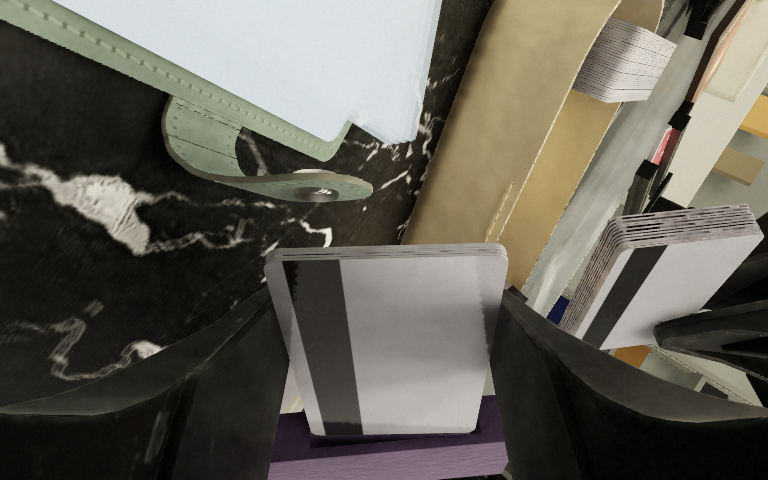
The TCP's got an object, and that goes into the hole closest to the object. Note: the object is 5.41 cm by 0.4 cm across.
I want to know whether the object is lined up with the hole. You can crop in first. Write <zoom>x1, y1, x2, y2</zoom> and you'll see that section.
<zoom>220, 160, 540, 480</zoom>
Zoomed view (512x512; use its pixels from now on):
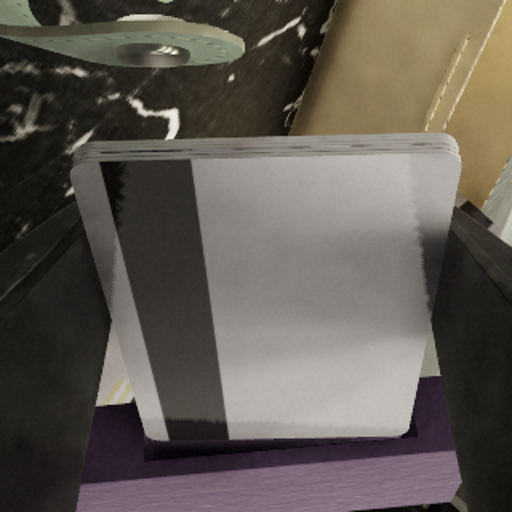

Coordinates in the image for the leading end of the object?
(277, 429)

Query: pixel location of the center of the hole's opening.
(280, 431)

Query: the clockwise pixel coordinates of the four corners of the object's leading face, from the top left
(152, 422), (402, 417), (404, 436), (150, 441)

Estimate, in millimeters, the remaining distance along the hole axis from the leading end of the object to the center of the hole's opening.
2 mm

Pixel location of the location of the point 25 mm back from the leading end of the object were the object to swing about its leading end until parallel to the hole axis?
(275, 386)

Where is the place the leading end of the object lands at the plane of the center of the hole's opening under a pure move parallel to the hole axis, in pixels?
(277, 431)

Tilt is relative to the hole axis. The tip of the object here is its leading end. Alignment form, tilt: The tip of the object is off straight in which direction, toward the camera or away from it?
The tip is off straight by 7.4° toward the camera.

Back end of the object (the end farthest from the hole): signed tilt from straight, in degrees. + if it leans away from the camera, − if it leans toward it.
7.4°

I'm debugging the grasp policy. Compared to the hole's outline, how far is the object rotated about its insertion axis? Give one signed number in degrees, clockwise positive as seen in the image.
4.0°

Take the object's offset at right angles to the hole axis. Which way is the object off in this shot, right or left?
It's off to the left.

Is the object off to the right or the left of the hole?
It's off to the left.
